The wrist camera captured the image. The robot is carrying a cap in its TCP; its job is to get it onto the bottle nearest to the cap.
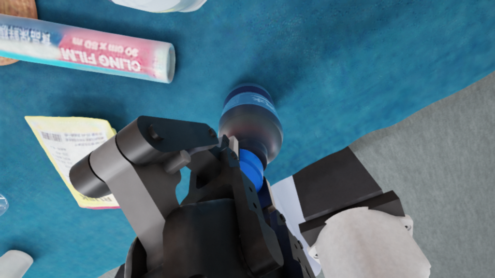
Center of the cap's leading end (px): (240, 169)
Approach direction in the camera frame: [0.01, -0.48, 0.88]

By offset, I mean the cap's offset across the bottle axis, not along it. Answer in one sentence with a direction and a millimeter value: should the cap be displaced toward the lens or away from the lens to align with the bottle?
It should be displaced 1.9 mm toward the lens.

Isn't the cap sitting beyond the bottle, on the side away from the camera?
Yes

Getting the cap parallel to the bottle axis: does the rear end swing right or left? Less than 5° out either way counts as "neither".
neither

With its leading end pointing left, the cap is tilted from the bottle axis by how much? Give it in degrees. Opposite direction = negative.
-3
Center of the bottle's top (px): (249, 164)
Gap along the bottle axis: 3.7 mm

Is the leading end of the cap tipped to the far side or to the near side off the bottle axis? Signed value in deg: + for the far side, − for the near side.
5
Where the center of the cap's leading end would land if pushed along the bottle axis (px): (241, 166)

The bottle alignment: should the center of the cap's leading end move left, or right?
Right

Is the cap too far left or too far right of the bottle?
left
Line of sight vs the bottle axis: 35°
